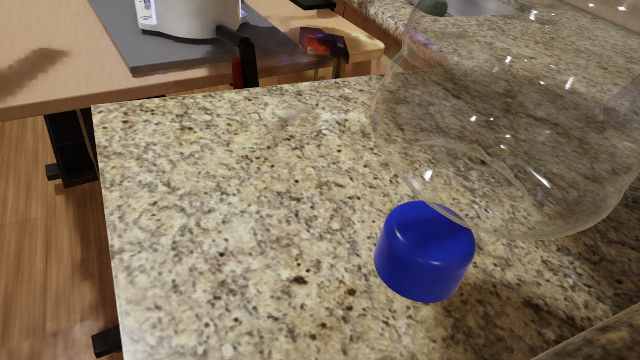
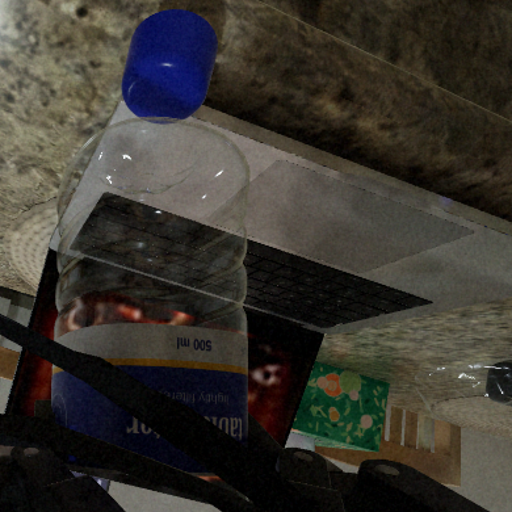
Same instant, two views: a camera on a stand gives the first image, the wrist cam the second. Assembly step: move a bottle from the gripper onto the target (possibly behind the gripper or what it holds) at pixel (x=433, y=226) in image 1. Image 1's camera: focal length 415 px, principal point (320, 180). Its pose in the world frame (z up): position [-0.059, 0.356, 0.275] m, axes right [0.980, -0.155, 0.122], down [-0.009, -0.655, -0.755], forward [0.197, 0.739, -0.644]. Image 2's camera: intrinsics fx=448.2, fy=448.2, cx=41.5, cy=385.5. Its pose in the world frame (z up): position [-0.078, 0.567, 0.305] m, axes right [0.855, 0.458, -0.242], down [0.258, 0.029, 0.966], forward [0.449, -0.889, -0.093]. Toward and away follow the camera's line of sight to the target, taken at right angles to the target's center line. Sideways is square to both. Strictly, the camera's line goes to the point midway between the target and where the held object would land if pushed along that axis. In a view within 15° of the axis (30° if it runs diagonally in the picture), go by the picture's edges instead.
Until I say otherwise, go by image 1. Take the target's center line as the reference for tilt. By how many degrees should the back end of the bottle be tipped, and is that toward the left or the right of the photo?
6.0°, toward the left.
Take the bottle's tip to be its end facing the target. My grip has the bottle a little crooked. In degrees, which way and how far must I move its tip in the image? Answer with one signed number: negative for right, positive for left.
-6.0°
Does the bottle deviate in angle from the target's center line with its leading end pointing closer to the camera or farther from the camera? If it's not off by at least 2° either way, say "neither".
closer
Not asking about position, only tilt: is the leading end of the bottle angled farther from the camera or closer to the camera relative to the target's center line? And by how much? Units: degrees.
closer, 10.4°
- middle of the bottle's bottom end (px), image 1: (465, 179)
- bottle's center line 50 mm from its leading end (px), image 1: (573, 2)
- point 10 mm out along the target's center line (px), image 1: (442, 204)
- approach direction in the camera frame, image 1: [-0.12, 0.76, 0.64]
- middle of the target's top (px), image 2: (160, 100)
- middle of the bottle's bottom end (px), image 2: (147, 162)
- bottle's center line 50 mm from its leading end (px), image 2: (144, 298)
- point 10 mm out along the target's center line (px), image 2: (154, 125)
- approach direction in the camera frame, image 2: [0.24, -0.97, 0.09]
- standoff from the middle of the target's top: 22 mm
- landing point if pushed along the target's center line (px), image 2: (160, 106)
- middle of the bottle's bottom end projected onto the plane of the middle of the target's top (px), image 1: (441, 231)
